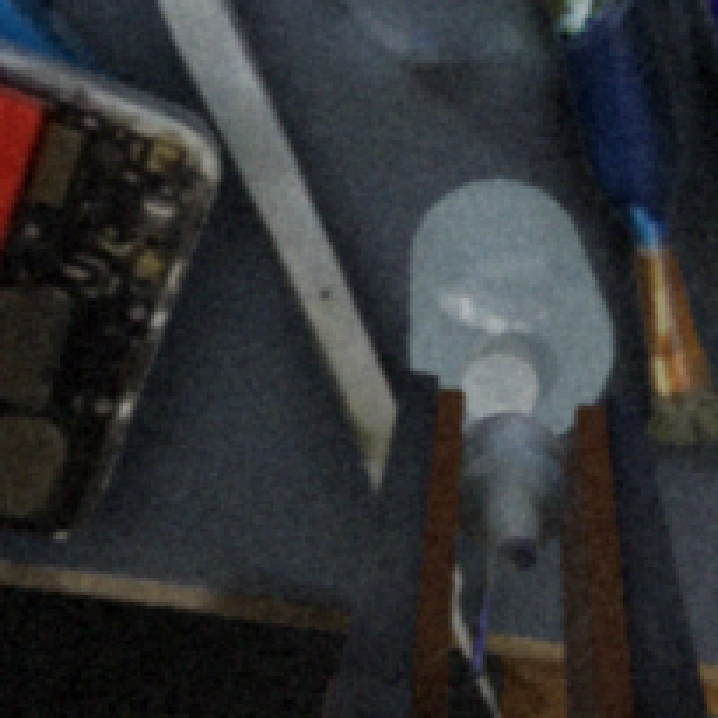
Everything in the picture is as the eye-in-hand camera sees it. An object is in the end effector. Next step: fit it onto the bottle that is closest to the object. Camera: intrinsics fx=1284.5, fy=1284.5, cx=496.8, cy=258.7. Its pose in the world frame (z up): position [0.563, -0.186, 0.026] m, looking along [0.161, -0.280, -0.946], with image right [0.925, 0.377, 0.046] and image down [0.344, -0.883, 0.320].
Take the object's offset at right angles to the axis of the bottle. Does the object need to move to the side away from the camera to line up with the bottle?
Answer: No

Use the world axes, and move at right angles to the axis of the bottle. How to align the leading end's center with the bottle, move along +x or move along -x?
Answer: -x

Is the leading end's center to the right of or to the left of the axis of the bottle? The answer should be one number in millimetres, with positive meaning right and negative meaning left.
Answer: 0

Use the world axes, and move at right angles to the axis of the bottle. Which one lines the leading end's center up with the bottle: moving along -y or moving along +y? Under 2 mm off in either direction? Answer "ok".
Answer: +y

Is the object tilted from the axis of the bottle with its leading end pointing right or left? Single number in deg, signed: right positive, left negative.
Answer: 1

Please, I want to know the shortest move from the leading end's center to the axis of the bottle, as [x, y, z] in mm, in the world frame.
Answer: [-1.6, 2.9, 0.0]

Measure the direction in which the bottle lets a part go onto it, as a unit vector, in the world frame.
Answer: [0.00, 0.00, -1.00]

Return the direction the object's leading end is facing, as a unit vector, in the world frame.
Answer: [0.02, -0.01, -1.00]
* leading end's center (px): (508,463)
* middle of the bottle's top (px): (499,390)
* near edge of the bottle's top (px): (495,354)
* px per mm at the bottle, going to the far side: 7.4
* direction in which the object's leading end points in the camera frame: [-0.03, -0.31, 0.95]
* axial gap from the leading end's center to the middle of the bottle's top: 13 mm
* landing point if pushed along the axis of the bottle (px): (502,414)
